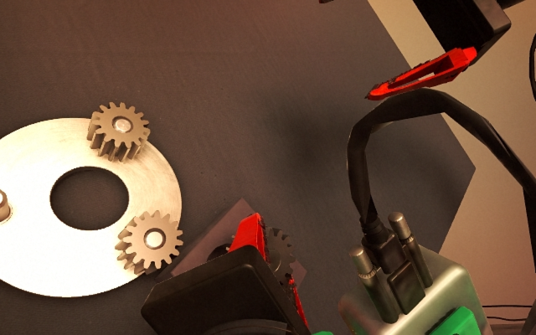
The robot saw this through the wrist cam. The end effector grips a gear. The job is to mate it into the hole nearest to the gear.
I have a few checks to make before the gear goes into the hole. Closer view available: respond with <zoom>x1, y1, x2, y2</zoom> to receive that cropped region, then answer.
<zoom>160, 195, 300, 335</zoom>
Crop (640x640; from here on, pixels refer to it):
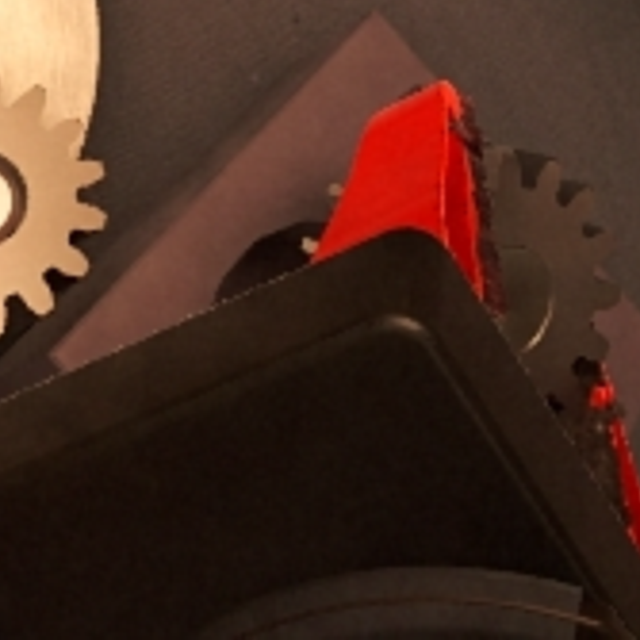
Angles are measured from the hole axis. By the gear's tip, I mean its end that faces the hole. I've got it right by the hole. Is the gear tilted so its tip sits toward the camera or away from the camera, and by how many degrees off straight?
Tip away from the camera, 7°
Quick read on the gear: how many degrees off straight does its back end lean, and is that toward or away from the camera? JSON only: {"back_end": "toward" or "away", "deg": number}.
{"back_end": "toward", "deg": 7}
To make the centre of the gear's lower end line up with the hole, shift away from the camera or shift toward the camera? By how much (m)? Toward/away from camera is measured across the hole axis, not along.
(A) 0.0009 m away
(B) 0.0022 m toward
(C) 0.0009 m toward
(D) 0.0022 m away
B
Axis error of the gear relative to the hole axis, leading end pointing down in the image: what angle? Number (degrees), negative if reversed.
-21
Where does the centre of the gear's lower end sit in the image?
(416, 266)
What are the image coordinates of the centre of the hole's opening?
(327, 357)
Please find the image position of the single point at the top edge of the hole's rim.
(292, 223)
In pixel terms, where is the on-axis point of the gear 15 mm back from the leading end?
(469, 286)
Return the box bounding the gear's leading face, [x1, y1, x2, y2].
[295, 132, 523, 405]
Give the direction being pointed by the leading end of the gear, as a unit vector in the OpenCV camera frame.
[-0.58, 0.05, 0.82]
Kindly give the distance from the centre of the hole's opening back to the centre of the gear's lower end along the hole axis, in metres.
0.0292 m
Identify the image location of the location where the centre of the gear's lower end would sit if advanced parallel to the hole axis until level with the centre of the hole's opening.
(324, 300)
